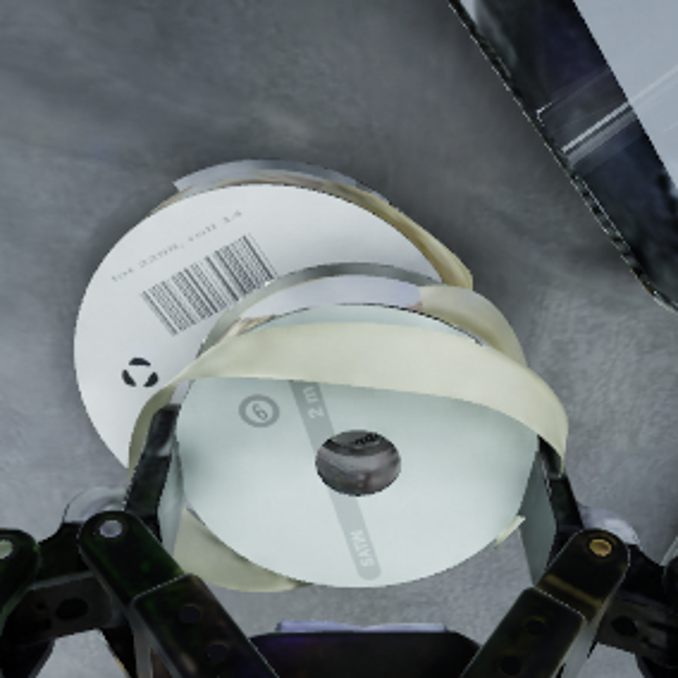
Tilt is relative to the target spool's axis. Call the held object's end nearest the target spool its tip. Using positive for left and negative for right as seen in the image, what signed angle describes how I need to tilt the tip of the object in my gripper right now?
3°

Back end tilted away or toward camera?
away

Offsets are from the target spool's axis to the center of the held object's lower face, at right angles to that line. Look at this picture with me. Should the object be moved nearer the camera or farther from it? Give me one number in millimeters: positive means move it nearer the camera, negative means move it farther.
+4.6 mm

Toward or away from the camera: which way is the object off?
Away from the camera

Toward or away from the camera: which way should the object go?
Toward the camera

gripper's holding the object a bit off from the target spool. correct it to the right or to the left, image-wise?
to the left

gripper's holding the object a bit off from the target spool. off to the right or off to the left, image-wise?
to the right
